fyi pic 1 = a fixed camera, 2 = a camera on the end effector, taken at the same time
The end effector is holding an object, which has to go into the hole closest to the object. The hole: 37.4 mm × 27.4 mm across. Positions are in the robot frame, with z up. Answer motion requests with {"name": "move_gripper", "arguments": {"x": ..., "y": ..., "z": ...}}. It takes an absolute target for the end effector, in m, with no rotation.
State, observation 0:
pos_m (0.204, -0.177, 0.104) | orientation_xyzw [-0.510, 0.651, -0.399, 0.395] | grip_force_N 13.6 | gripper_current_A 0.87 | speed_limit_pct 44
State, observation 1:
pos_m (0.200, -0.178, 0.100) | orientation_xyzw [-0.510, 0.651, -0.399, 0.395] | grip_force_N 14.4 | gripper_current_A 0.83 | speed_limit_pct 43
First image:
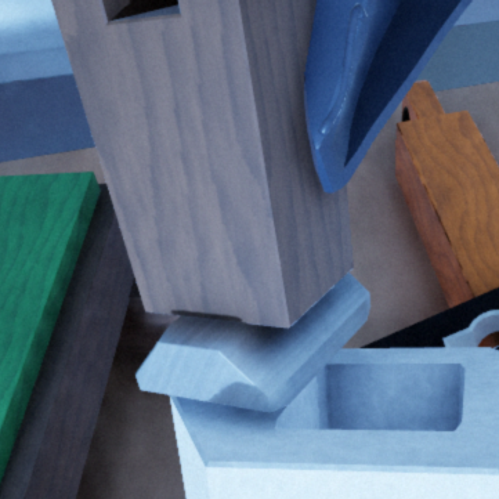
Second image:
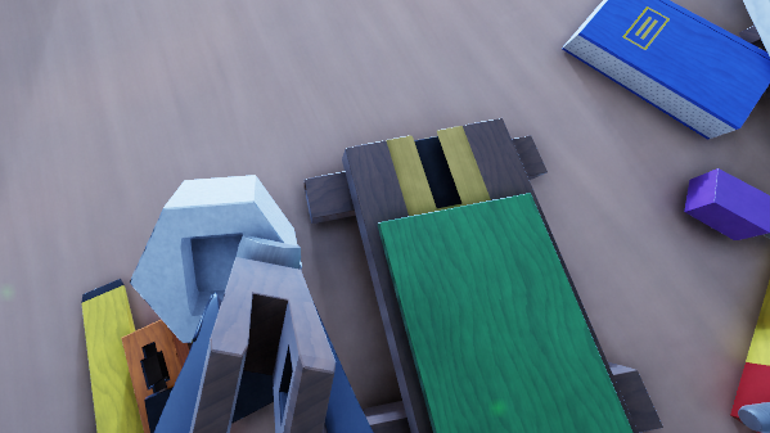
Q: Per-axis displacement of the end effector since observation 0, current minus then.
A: (-0.004, -0.001, -0.004)
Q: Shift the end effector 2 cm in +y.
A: {"name": "move_gripper", "arguments": {"x": 0.200, "y": -0.158, "z": 0.100}}
